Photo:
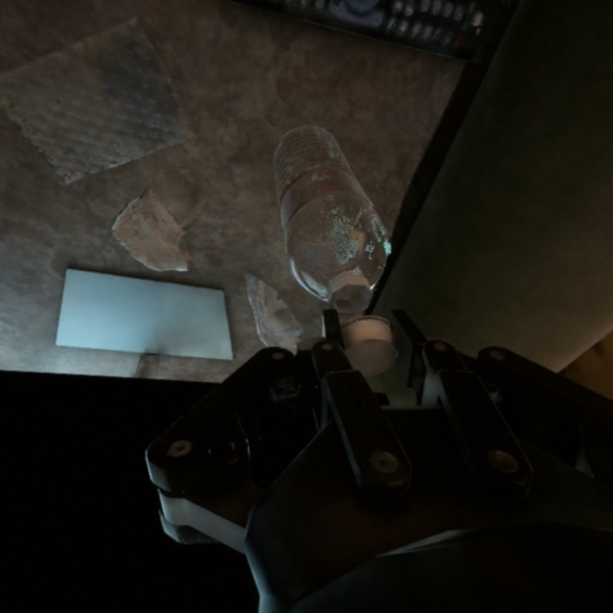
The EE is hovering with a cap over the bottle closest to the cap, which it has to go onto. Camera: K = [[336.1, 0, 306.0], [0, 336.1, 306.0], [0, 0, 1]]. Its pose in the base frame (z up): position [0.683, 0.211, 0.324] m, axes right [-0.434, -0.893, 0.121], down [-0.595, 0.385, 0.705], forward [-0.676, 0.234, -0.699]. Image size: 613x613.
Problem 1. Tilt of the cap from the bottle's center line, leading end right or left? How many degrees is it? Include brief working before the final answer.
Leading end at (363, 337)
10 mm back along its center line: (367, 352)
If it were straight, that would be at (368, 354)
The difference has a component of 0.4 px left
At about 2.14 px/mm, that's 0.4 / 2.14 = 0.2 mm
Its rear end leans asin(0.2 / 10) = 1° that way, so its leading end points right
=> right, 1°
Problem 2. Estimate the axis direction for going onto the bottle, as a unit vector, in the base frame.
[0.00, 0.00, -1.00]
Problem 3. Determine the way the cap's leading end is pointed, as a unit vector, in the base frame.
[-0.10, 0.00, -0.99]
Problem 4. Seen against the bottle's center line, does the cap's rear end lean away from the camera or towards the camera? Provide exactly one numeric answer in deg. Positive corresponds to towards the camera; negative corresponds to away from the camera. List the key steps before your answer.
If it were straight, the cap would be seen about 53° from end-on
It's seen about 47° from end-on
Its rear end leans 53 - 47 = 6° towards the camera, so its leading end points away from the camera
=> 6
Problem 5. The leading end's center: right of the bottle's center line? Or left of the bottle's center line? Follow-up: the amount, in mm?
right, 0.6 mm
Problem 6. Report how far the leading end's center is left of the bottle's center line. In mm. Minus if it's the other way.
-0.6
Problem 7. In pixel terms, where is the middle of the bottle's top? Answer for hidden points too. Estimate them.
(350, 300)
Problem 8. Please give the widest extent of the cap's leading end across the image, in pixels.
62 px
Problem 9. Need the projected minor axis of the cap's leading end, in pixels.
42 px
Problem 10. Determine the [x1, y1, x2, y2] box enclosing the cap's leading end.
[333, 315, 394, 358]
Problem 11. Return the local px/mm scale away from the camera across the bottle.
1.3
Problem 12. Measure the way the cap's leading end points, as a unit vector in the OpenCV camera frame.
[-0.07, -0.64, 0.76]
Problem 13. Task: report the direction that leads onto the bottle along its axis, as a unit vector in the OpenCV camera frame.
[-0.12, -0.71, 0.70]
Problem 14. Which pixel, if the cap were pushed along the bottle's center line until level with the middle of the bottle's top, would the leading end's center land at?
(351, 299)
